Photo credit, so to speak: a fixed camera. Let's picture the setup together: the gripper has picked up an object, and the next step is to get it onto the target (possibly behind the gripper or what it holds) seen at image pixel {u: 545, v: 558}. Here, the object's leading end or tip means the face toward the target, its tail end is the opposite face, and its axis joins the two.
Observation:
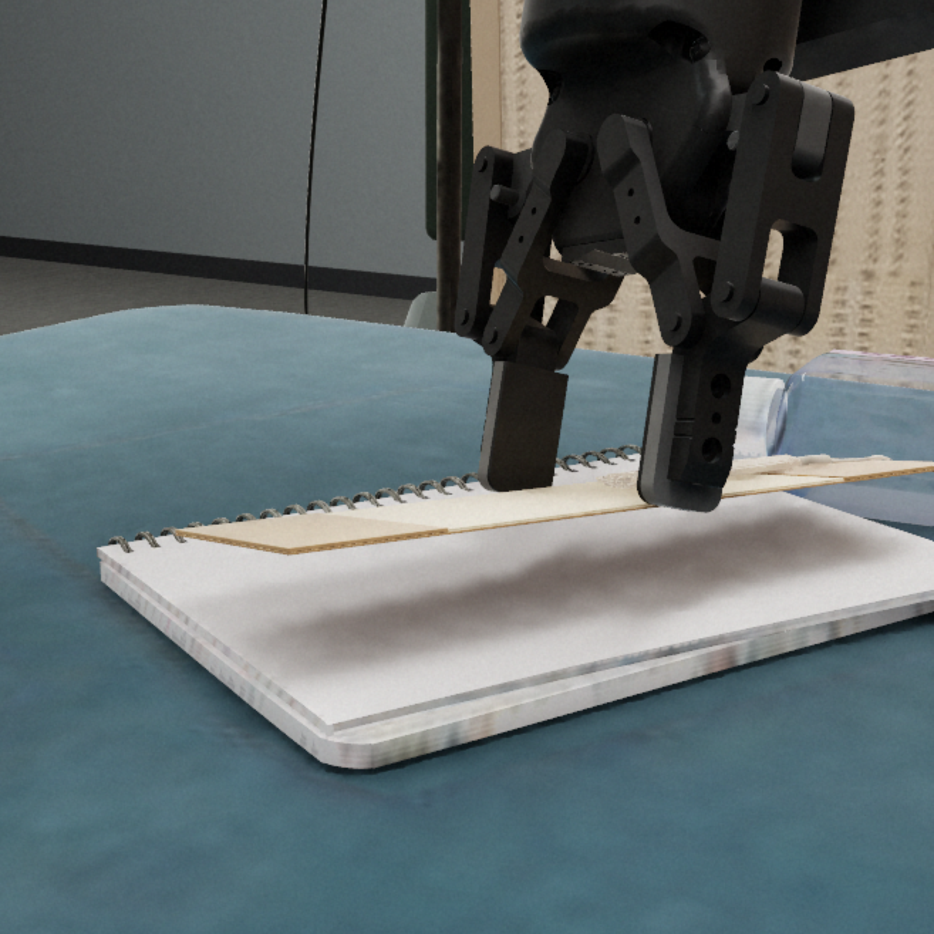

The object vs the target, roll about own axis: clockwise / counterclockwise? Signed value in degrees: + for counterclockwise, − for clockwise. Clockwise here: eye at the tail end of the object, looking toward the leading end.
-1
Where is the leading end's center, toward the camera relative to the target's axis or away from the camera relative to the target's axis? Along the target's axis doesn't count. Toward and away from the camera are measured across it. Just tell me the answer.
toward
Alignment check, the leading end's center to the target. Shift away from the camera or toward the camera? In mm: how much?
away, 17.3 mm
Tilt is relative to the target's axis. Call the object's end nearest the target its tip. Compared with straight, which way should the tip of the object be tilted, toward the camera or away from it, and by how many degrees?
Away from the camera, 11°
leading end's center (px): [592, 500]
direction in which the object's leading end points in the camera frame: [0.07, 1.00, 0.07]
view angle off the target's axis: 71 degrees
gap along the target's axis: 23.1 mm
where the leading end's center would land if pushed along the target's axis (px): [590, 580]
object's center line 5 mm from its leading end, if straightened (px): [593, 482]
